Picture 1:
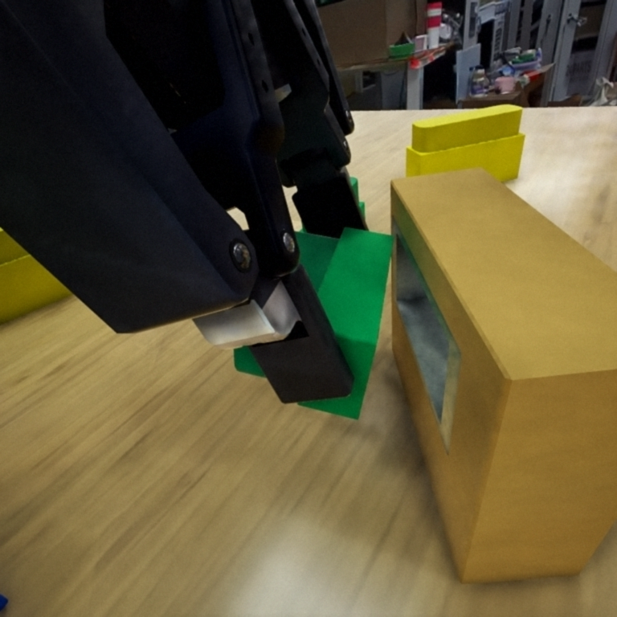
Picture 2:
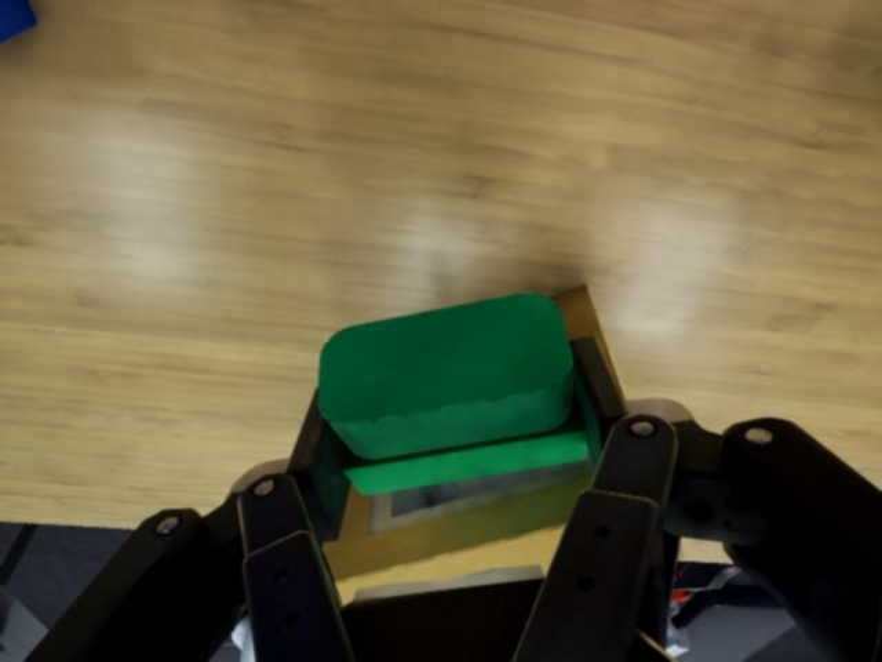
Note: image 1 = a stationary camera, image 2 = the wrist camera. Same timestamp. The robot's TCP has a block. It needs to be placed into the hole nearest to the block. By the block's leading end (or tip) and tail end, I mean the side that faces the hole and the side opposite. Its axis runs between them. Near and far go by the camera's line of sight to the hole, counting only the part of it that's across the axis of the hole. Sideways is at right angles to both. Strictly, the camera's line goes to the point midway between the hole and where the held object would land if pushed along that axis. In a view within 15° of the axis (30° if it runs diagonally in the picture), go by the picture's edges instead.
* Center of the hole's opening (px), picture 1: (415,316)
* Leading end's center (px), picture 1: (378,317)
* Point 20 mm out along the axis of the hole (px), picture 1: (356,323)
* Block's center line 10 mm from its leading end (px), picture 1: (348,311)
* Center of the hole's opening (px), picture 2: (483,444)
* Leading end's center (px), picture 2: (465,427)
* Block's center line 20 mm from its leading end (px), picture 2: (453,394)
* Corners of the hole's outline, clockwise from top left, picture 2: (395,432), (573,372), (596,460), (390,518)
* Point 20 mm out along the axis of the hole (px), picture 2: (455,407)
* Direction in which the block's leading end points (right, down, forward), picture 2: [0.19, 0.57, 0.80]
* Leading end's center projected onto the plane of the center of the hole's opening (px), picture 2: (482,449)
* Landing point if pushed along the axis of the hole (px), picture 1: (416,312)

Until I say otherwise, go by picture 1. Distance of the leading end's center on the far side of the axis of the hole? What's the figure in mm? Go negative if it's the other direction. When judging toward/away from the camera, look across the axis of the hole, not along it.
-1

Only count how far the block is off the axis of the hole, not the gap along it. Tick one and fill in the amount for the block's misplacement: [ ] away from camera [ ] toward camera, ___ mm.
Toward camera, 1 mm

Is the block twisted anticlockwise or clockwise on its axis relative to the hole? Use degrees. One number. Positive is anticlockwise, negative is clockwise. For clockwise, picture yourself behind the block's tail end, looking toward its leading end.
0

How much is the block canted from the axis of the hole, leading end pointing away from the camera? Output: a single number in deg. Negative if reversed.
-4

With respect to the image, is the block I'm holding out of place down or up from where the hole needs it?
up

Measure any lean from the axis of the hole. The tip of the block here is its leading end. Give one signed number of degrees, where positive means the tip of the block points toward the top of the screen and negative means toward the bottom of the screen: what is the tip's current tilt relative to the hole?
-19

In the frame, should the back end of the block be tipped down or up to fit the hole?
down
